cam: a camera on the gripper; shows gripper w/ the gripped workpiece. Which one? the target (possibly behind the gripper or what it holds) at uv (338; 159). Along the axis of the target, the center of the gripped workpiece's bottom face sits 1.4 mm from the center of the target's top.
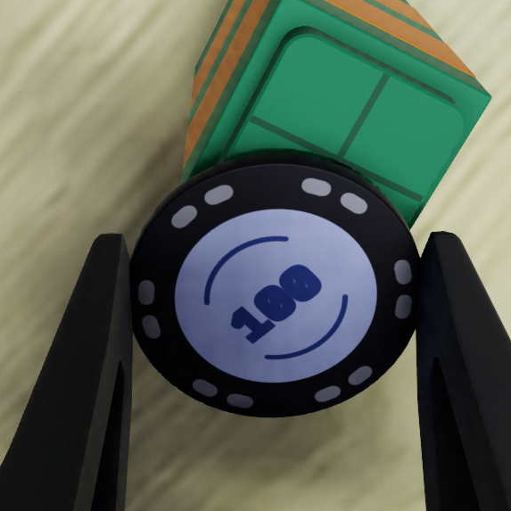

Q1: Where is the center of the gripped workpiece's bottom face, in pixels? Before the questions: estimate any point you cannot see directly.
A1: (274, 286)
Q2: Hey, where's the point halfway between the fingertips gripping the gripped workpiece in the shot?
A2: (276, 249)
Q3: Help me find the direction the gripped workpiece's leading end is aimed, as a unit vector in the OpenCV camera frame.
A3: [-0.04, -0.42, 0.91]
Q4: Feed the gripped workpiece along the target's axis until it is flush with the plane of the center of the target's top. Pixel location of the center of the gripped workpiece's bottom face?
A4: (274, 282)
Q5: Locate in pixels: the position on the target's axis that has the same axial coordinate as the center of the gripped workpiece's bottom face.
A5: (339, 163)
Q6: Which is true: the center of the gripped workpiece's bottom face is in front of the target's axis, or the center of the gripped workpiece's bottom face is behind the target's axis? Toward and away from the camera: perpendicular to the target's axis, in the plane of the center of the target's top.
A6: Behind
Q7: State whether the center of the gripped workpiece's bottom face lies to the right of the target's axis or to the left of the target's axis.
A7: Left
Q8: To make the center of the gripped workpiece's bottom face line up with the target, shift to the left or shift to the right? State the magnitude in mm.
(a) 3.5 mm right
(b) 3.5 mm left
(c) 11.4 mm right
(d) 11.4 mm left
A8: c
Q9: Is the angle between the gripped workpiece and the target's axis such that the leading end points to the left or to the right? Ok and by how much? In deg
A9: Right, 0.6°
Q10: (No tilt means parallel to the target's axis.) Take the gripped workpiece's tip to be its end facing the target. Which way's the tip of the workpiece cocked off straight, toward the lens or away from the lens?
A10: Toward
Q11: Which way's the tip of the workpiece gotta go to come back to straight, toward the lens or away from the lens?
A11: Away
